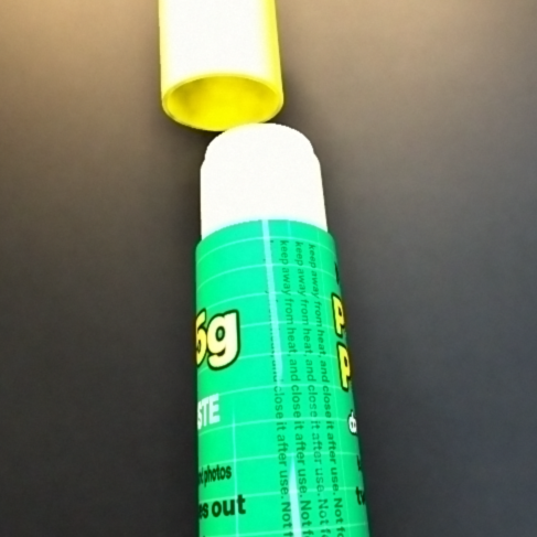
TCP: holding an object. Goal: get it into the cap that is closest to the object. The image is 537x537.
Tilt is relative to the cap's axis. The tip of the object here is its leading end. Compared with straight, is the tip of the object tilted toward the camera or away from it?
The tip is tilted 12° away from the camera.
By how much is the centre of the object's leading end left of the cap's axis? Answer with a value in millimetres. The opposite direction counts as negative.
-7.8
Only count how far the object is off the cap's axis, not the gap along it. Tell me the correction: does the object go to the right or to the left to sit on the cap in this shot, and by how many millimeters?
To the left, 7.8 millimeters
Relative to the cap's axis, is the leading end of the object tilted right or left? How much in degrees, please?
1° right
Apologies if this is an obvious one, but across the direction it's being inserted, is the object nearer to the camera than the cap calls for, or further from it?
nearer
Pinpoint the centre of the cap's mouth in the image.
(223, 105)
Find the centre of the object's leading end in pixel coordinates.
(259, 155)
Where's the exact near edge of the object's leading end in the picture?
(259, 121)
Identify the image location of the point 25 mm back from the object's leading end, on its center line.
(266, 253)
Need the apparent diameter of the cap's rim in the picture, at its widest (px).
110
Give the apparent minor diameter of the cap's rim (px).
52
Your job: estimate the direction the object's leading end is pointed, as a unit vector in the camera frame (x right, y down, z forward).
[-0.08, -0.91, 0.40]
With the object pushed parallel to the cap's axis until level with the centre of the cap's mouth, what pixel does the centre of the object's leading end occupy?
(254, 84)
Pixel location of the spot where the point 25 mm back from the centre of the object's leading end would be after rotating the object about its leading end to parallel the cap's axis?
(267, 261)
